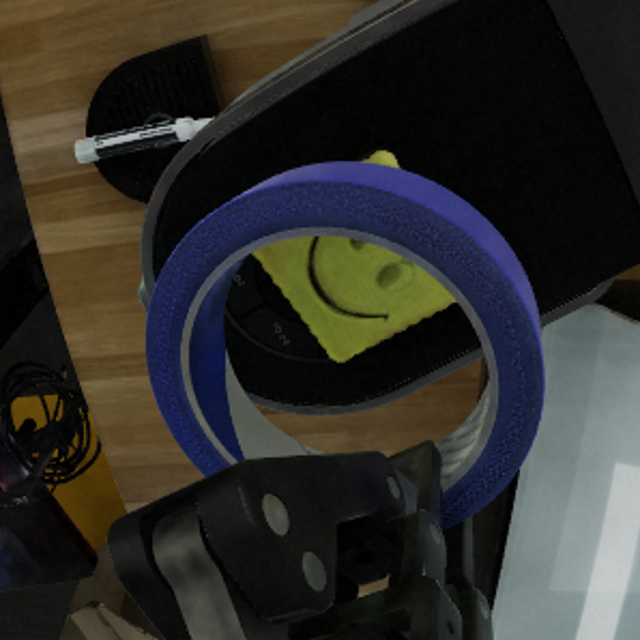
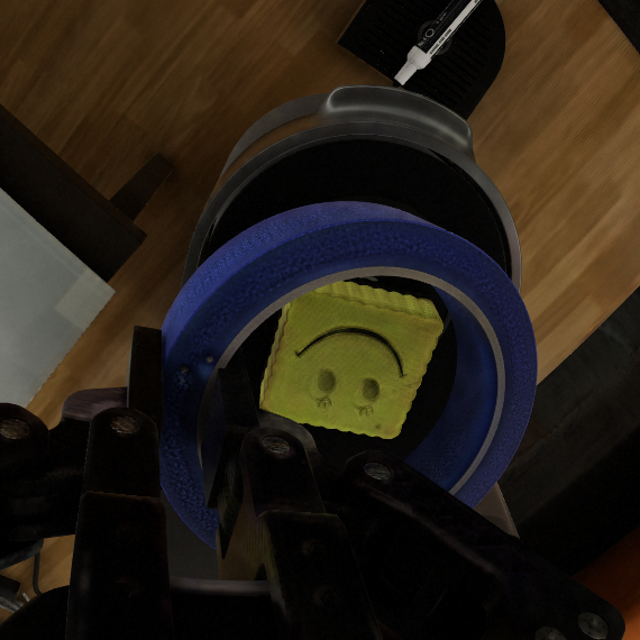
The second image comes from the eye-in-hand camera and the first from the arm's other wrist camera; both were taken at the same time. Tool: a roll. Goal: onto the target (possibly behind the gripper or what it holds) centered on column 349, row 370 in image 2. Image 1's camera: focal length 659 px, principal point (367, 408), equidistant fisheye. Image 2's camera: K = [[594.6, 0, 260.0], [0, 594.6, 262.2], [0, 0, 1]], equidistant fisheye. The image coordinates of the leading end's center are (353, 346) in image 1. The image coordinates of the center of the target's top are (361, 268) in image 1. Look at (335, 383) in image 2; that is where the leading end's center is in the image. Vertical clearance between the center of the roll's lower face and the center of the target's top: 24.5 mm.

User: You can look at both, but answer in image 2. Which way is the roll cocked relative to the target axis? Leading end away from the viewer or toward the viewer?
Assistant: away
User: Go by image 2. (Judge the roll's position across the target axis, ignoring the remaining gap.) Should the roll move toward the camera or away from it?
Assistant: away
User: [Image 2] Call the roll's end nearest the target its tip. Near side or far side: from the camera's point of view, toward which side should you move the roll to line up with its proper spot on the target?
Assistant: Far side
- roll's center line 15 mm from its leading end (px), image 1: (340, 370)
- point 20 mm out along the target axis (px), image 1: (362, 297)
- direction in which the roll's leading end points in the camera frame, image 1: [0.20, -0.50, 0.84]
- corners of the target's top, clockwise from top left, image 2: (292, 284), (448, 319), (397, 442), (256, 416)
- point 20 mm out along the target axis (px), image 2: (356, 405)
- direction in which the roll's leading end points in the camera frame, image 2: [-0.17, -0.26, 0.95]
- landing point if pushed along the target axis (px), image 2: (329, 341)
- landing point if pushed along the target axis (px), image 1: (353, 306)
